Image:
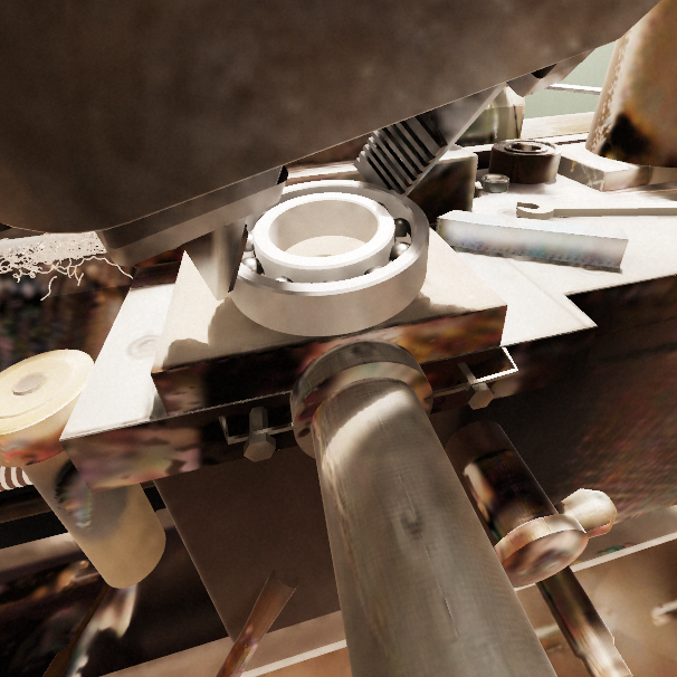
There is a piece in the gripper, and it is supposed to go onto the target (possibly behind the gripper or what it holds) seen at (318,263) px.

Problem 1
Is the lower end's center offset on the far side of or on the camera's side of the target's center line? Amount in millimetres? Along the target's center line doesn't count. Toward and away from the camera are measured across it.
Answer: Camera's side, 22.7 mm
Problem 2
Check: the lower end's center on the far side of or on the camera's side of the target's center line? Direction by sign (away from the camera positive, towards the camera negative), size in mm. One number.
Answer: -22.7
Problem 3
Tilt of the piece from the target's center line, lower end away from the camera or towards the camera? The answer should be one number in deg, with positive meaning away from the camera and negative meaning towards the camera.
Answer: 6
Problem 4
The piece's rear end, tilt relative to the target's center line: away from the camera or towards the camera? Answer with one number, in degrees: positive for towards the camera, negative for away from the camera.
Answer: 6
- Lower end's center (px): (327, 264)
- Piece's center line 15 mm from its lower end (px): (323, 229)
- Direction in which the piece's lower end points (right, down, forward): [0.06, 0.81, 0.58]
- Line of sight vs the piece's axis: 53°
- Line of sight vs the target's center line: 60°
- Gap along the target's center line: 12.5 mm
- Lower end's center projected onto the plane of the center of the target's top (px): (329, 293)
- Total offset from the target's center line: 22.9 mm
